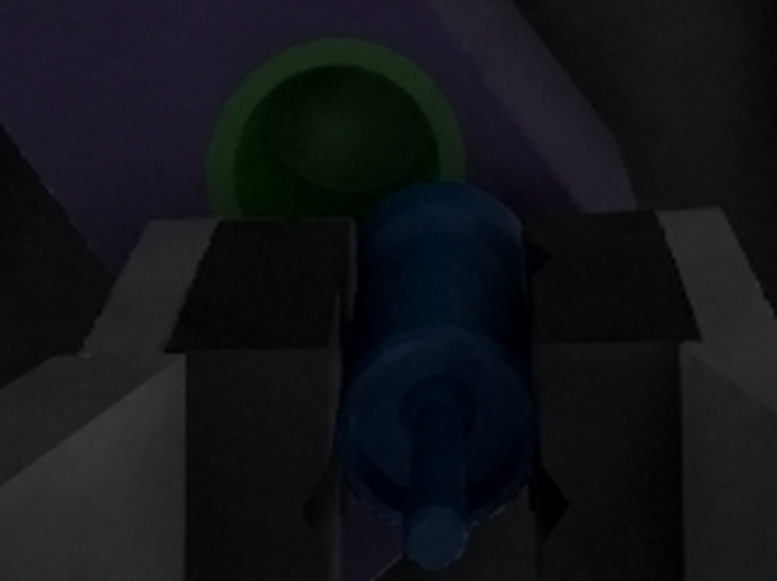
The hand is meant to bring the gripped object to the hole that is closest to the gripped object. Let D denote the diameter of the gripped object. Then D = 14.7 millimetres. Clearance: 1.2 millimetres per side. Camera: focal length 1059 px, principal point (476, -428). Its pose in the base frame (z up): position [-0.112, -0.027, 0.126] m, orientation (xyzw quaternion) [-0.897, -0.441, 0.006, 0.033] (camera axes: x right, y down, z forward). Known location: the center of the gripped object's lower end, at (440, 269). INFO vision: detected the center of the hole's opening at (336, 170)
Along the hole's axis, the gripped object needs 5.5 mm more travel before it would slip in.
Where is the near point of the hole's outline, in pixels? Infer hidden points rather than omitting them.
(349, 64)
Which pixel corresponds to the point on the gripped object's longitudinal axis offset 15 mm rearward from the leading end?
(437, 431)
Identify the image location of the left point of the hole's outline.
(233, 158)
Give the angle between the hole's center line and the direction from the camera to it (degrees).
26.3
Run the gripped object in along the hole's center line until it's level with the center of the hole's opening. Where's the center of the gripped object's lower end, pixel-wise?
(441, 230)
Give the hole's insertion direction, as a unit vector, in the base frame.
[0.00, 0.00, -1.00]
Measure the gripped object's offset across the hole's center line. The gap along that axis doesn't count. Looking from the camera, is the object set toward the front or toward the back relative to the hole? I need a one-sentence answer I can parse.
It is set toward the back.
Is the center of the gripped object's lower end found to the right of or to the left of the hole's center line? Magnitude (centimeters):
0.9 cm right
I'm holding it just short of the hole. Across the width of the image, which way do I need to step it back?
To the left.
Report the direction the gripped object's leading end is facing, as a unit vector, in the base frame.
[-0.08, 0.06, -1.00]
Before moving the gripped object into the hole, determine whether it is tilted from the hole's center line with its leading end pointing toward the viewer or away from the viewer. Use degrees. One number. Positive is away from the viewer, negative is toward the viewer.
-5.5
